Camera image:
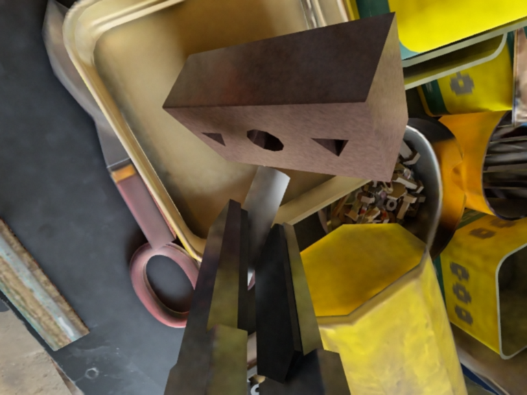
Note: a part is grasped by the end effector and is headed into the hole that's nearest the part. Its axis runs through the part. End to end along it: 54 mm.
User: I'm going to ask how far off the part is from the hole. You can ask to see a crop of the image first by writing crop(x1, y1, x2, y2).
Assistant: crop(210, 90, 380, 260)
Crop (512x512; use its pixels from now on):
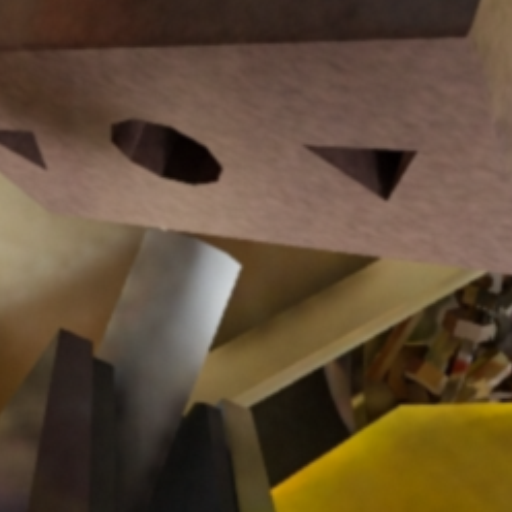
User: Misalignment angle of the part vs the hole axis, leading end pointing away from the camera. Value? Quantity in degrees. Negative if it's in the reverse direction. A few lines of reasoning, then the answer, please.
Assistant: If it were straight, the part would be seen about 72° from end-on
It's seen about 77° from end-on
Its tail end leans 77 - 72 = 5° away from the camera, so its leading end points toward the camera
Final answer: -5
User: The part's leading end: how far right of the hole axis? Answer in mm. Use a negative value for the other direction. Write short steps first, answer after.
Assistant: Leading end at [193, 250], hole at [165, 153]
Gap along the axis ≈ 10.6 mm
Pushed straight in, it lands at [223, 173]
Its miss has a component of 61.2 px right
Scale that way ≈ 8.16 px/mm
Offset = 61.2 / 8.16 = 7.5 mm
Final answer: 7.5
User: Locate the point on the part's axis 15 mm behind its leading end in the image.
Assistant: [146, 367]
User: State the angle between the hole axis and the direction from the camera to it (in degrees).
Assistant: 66
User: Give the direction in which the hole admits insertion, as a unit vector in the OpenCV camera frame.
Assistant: [0.36, -0.91, 0.22]
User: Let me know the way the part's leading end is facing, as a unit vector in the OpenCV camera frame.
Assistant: [0.37, -0.92, 0.13]
